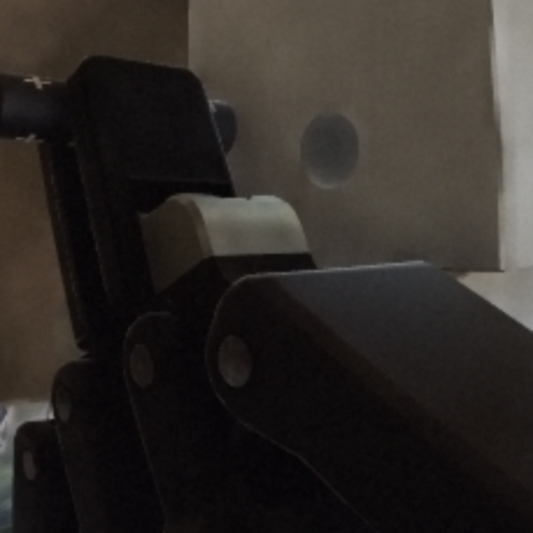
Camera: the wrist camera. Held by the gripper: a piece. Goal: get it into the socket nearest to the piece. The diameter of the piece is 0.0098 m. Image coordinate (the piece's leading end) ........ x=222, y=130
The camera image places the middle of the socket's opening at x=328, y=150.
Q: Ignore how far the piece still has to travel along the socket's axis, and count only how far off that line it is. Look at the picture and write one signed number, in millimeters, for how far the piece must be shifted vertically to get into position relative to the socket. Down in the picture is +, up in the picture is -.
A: +2.0 mm

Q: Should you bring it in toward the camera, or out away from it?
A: In toward the camera

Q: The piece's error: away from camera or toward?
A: Away from the camera.

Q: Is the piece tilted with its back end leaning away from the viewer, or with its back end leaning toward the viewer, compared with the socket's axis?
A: away

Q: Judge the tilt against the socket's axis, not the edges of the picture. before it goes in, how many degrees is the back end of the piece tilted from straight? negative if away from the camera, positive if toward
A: -5°

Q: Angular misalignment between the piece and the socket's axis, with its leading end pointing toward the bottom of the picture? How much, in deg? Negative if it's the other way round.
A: 1

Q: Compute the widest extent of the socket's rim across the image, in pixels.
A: 77 px

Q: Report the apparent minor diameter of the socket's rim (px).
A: 59 px

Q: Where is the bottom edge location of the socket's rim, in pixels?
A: x=325, y=188

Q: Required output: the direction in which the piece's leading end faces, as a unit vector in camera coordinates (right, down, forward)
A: [0.77, 0.13, 0.62]

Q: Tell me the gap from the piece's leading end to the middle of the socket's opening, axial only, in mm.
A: 13.2 mm

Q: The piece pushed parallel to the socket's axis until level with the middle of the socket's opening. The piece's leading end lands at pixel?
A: x=275, y=134
